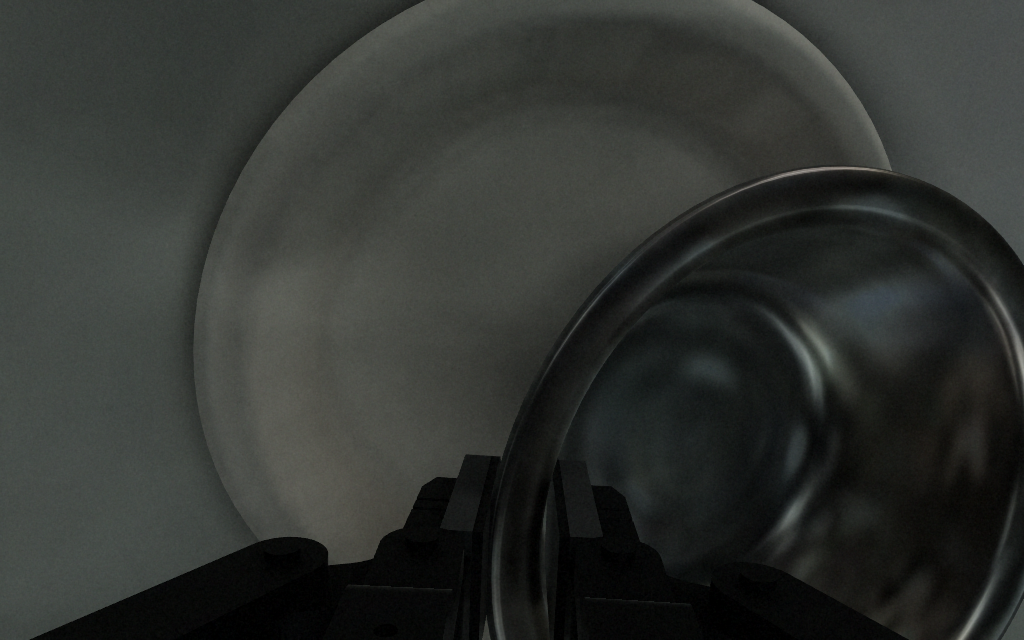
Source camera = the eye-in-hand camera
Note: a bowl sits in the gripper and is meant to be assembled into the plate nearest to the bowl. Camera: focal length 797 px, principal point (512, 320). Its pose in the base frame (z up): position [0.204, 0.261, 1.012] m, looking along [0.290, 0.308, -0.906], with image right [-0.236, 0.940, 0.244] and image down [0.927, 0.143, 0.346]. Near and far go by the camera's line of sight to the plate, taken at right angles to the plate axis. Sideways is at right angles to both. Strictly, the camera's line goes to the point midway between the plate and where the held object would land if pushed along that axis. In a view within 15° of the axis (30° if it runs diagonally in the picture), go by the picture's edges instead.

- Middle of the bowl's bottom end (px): (685, 438)
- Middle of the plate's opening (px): (587, 359)
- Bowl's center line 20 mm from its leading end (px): (733, 467)
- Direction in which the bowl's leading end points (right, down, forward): [-0.34, -0.19, 0.92]
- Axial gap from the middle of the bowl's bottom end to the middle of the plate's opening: 8.7 mm
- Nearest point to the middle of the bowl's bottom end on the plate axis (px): (599, 373)
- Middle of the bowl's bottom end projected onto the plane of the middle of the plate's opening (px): (671, 422)
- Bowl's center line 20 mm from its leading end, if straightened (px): (724, 480)

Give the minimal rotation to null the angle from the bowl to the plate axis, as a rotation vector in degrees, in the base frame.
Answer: [4, 10, 0]

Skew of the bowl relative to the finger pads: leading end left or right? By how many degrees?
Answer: Left, 22°

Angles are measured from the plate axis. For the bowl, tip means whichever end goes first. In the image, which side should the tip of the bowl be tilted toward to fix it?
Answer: Right

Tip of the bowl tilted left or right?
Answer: Left

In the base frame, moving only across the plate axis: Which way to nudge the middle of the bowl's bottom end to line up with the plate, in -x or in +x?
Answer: -x

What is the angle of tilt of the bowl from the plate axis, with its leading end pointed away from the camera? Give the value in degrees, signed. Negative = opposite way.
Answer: 3

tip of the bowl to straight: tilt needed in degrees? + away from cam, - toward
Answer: -3°

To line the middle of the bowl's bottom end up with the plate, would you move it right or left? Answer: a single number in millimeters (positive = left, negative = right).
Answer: 5.4

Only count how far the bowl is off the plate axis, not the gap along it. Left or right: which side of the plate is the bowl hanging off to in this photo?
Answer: right

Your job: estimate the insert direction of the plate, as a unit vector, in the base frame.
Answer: [0.00, 0.00, -1.00]

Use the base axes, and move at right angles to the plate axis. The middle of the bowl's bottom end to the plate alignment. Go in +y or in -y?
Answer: -y

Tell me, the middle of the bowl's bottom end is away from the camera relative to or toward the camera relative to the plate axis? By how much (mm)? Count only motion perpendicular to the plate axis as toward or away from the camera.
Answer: Away, 31.1 mm

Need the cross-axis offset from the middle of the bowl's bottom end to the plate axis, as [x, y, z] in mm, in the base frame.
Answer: [-14.1, -28.3, 0.0]
